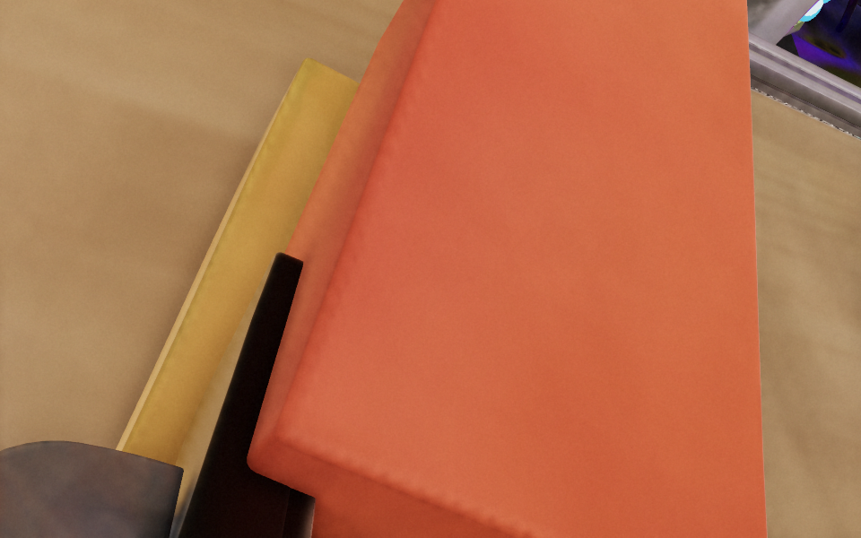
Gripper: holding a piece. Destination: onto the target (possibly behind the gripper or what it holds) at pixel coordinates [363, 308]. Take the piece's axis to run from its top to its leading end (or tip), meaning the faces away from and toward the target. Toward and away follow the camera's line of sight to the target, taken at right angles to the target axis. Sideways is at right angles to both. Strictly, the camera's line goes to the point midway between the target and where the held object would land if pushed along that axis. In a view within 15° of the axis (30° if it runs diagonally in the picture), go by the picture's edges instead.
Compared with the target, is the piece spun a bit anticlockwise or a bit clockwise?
clockwise
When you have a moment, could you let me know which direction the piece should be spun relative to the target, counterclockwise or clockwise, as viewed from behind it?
Counterclockwise
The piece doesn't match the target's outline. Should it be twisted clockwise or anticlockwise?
anticlockwise
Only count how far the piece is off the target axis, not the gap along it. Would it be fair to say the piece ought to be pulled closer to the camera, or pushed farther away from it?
pulled
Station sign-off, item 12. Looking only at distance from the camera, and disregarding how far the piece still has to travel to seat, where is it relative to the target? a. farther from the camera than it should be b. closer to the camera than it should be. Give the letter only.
a
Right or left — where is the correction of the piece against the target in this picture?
Left
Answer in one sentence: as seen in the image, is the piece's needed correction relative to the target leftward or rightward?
Its needed correction is leftward.
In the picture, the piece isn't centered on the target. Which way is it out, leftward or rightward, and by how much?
Rightward, 5.1 mm
